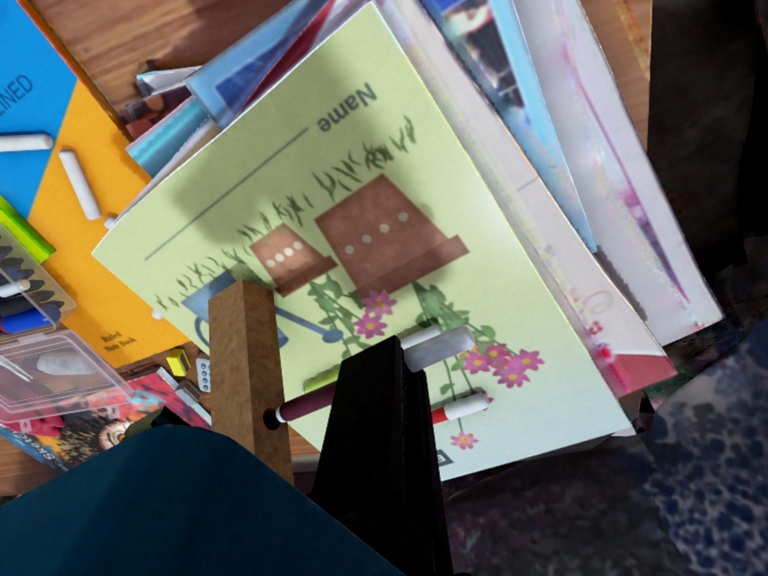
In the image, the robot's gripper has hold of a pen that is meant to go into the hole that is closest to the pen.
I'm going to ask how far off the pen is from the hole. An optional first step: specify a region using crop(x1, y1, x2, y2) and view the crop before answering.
crop(240, 370, 340, 470)
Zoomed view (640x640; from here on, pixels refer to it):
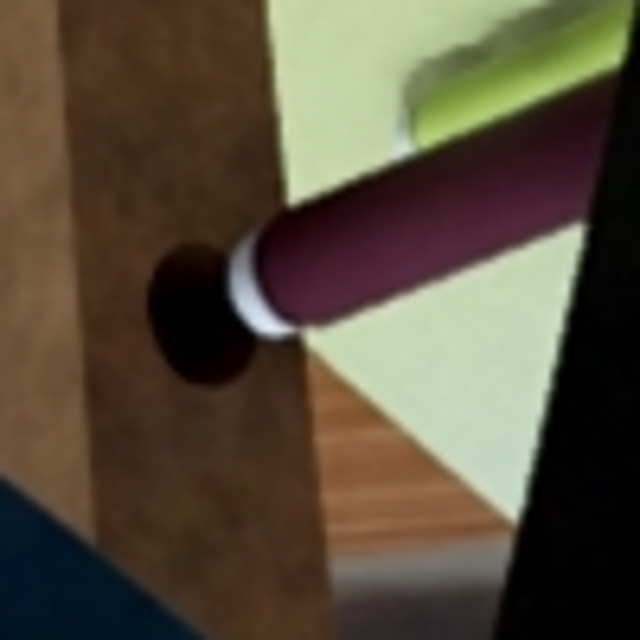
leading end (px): (249, 291)
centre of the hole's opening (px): (204, 314)
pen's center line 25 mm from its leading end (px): (560, 160)
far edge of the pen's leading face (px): (280, 278)
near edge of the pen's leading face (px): (217, 305)
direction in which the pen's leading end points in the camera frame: [-0.84, 0.42, 0.35]
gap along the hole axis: 3 mm
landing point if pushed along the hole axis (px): (221, 303)
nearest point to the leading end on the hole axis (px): (232, 302)

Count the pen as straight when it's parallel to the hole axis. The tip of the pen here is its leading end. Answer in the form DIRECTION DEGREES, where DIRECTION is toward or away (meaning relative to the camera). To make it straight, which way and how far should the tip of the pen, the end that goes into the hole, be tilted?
away 4

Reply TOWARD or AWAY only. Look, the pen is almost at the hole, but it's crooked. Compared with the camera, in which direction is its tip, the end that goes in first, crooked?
TOWARD

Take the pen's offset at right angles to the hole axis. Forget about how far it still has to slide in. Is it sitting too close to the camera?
No

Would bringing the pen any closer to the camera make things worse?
No
